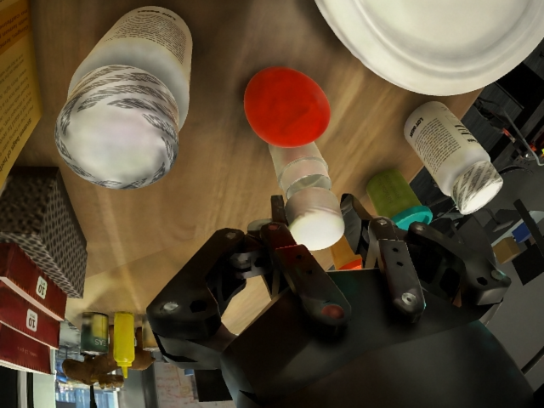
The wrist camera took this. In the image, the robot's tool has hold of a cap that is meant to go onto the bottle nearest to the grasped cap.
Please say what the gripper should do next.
Swing the cap's rear end 5° right and 12° away from the camera, pivoting on its leading end. Move the cap 2.0 mm right and 2.9 mm toward the camera. Then push it straight on.
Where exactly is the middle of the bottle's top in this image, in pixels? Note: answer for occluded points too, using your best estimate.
(308, 191)
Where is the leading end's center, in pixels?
(311, 208)
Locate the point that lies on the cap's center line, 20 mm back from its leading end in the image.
(317, 233)
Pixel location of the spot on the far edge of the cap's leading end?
(317, 225)
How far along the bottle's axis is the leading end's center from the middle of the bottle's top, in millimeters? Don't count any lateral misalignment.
10.5 mm
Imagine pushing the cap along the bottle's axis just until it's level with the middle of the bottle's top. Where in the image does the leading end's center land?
(306, 194)
